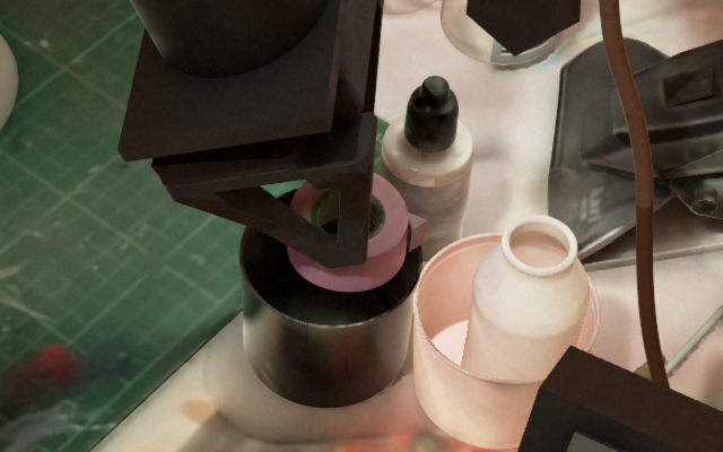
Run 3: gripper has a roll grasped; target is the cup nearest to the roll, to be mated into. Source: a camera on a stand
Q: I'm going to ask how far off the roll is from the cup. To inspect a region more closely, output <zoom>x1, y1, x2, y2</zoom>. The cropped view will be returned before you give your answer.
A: <zoom>170, 10, 560, 400</zoom>
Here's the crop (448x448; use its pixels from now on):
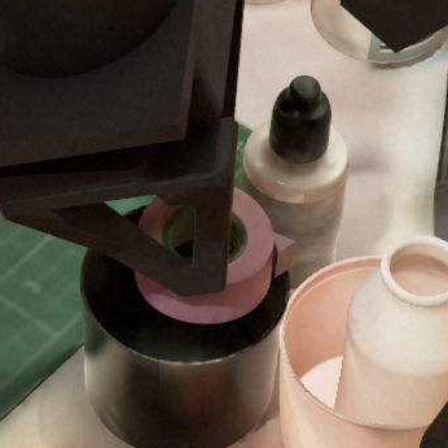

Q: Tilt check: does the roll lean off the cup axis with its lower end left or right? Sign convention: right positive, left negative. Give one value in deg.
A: -1

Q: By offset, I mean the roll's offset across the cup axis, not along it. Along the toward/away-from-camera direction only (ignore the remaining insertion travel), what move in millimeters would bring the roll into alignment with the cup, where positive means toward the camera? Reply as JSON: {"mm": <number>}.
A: {"mm": 1}

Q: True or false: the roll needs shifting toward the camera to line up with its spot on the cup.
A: True

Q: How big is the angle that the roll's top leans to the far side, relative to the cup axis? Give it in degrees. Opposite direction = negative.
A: -1

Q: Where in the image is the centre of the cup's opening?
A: (185, 279)

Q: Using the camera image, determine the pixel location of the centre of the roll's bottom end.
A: (202, 269)

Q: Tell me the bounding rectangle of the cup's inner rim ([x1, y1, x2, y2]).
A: [84, 202, 285, 361]

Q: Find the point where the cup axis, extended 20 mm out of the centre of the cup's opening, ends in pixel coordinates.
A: (187, 238)

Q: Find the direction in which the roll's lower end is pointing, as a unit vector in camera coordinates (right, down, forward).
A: [-0.07, 0.61, 0.79]

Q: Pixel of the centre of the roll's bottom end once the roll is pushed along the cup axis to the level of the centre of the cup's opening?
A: (201, 278)
